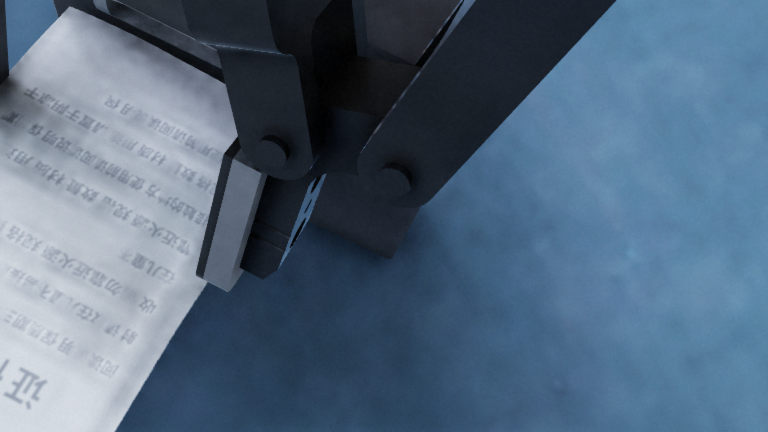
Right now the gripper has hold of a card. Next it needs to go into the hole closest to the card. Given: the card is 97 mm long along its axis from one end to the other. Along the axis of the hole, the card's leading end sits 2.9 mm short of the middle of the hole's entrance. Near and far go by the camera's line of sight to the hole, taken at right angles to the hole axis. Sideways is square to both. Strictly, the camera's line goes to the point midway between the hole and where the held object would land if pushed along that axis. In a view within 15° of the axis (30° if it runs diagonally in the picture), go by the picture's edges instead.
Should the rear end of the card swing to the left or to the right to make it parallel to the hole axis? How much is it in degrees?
0°
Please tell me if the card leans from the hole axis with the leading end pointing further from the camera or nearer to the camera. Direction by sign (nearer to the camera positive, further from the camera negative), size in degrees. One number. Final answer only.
1
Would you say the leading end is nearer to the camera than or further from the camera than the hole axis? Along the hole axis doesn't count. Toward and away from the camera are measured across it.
further
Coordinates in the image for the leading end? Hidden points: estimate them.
[184, 62]
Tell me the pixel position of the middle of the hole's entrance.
[231, 64]
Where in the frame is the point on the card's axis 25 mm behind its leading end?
[121, 152]
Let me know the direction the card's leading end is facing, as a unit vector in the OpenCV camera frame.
[0.41, -0.81, 0.42]
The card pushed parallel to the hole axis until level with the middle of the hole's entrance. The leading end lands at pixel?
[190, 53]
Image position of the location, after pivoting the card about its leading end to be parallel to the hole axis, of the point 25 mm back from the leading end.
[122, 151]
